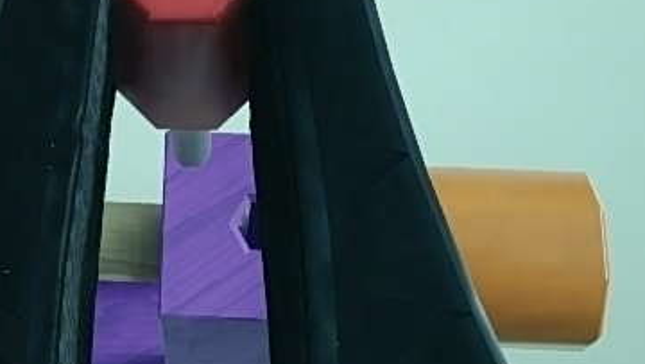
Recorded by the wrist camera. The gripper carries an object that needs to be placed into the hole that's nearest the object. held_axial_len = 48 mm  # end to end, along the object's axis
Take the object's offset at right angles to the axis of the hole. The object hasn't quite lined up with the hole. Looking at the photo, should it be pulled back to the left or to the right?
It should be pulled back to the right.
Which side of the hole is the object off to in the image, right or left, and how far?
Left, 8 mm
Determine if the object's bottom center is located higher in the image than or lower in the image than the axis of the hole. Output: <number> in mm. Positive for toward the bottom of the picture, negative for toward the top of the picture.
-2
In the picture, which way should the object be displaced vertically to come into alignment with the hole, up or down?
Down
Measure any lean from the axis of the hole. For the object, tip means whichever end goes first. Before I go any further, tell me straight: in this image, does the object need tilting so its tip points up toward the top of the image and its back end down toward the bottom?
Yes
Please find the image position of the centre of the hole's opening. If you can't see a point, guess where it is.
[264, 224]
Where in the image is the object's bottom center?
[191, 158]
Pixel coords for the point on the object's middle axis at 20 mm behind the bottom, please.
[188, 84]
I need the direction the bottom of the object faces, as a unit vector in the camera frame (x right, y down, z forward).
[0.07, 0.50, 0.86]
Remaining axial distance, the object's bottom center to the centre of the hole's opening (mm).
Hard to tell when looking along the axis: probably 12 to 31 mm. A look from the side would settle it.
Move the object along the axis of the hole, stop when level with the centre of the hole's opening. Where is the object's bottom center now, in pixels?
[192, 206]
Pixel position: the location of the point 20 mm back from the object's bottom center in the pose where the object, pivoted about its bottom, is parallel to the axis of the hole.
[190, 100]
